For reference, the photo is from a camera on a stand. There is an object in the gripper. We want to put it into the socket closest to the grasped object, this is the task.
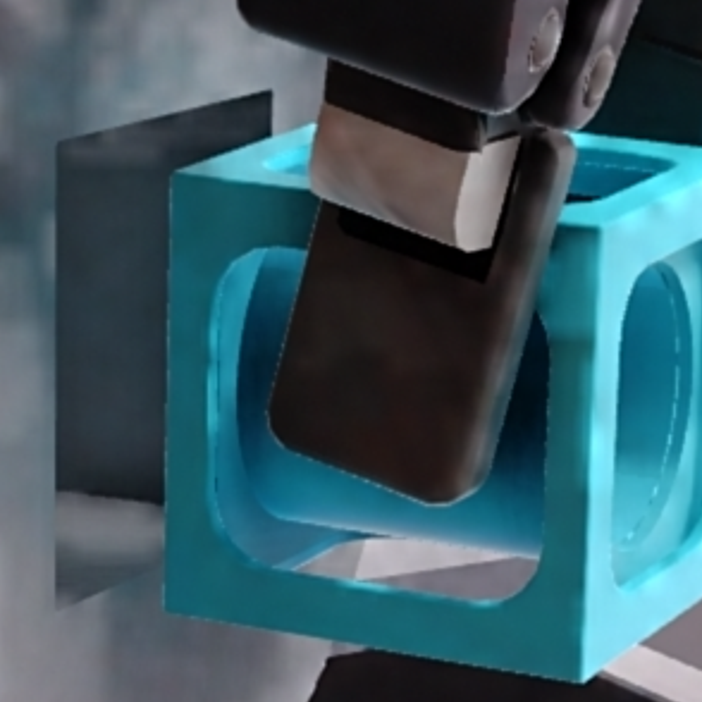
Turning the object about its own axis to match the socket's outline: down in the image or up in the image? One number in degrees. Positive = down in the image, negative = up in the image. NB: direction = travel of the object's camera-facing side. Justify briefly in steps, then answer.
Across its leading end, its midline runs from (257, 568) to (267, 130)
Matched to the socket, that would run from (254, 570) to (269, 129)
So it's rolled about 1° down in the image
Answer: -1
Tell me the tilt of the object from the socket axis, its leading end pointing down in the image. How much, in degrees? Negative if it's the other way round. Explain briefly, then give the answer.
Leading end at (262, 352)
30 mm back along its center line: (535, 391)
If it were straight, that would be at (532, 386)
The difference has a component of 4.7 px down in the image
At about 10.07 px/mm, that's 4.7 / 10.07 = 0.5 mm
Its rear end leans asin(0.5 / 30) = 1° that way, so its leading end points up in the image
Answer: -1
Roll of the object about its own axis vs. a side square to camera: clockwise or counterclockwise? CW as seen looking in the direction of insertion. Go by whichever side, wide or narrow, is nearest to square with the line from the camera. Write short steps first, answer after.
Across its leading end, its midline runs from (257, 568) to (267, 130)
Square to the camera, that would run from (230, 576) to (294, 128)
So it's rolled about 16° counterclockwise
Answer: counterclockwise
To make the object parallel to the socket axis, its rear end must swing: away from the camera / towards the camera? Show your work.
Leading end at (262, 352)
30 mm back along its center line: (535, 391)
If it were straight, that would be at (532, 386)
The difference has a component of 3.2 px away from the camera
At about 3.79 px/mm, that's 3.2 / 3.79 = 0.8 mm
Its rear end leans asin(0.8 / 30) = 2° that way, so its leading end points towards the camera
Answer: towards
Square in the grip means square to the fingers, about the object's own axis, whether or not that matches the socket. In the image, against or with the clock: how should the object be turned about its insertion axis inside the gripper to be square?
with the clock
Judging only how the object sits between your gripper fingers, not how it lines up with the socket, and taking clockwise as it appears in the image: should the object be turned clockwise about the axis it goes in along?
Yes
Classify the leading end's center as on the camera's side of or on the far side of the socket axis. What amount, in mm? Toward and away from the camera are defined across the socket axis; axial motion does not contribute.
far side, 9.3 mm
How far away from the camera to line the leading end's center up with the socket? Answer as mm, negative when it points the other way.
-9.3
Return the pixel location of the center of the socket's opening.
(167, 341)
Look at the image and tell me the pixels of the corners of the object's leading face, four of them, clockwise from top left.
(168, 171), (357, 92), (345, 513), (160, 628)
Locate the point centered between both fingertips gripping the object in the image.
(459, 434)
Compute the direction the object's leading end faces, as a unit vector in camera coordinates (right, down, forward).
[-0.91, -0.13, 0.40]
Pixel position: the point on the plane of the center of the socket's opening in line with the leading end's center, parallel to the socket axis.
(208, 345)
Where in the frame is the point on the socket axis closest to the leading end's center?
(222, 348)
